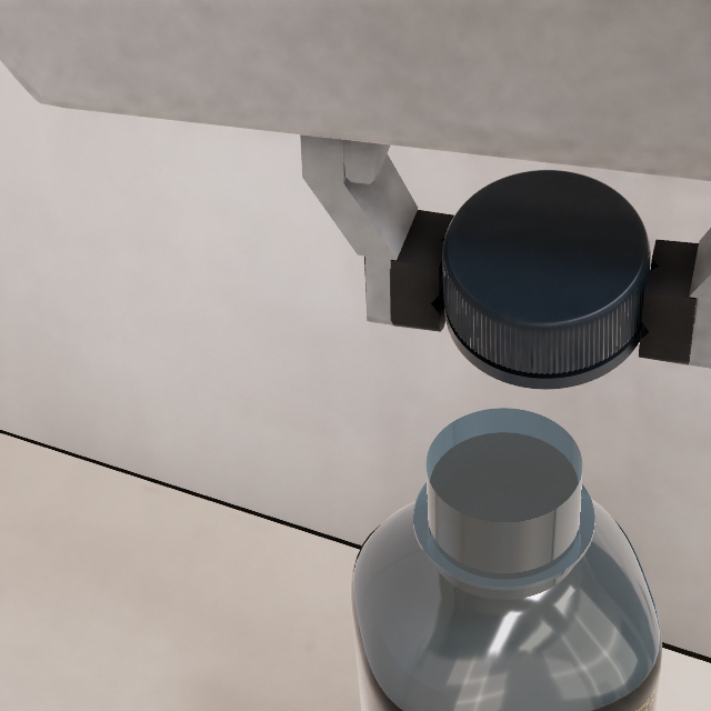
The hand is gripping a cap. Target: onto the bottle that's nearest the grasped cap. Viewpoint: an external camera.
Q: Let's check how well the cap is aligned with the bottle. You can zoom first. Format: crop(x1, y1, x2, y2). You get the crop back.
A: crop(291, 180, 711, 600)
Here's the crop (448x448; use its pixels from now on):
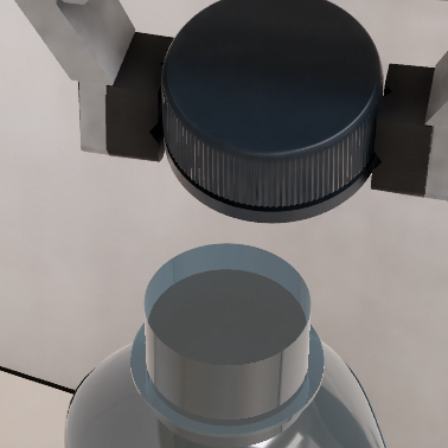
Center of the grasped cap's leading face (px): (272, 134)
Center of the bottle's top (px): (227, 302)
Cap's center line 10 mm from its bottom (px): (272, 100)
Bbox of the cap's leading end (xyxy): [164, 52, 380, 223]
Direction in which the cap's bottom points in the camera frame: [0.09, 0.59, 0.80]
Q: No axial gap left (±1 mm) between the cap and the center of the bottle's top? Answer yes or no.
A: No
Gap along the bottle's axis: 42.7 mm
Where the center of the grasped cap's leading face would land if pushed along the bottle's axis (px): (268, 296)
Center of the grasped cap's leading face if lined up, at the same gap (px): (227, 141)
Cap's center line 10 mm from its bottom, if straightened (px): (273, 92)
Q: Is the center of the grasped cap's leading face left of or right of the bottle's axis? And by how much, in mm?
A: 8.0 mm right
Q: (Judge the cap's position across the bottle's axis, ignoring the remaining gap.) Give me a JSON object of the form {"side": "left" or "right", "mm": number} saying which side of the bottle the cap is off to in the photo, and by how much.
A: {"side": "right", "mm": 8.0}
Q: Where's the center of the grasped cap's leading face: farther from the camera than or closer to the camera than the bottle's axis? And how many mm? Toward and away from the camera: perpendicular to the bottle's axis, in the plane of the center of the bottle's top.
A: 1.8 mm farther
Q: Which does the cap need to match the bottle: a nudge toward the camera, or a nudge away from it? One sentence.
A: It needs a nudge toward the camera.
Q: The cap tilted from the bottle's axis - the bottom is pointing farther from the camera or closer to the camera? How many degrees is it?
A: 10° farther
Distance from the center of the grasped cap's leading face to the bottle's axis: 8.2 mm
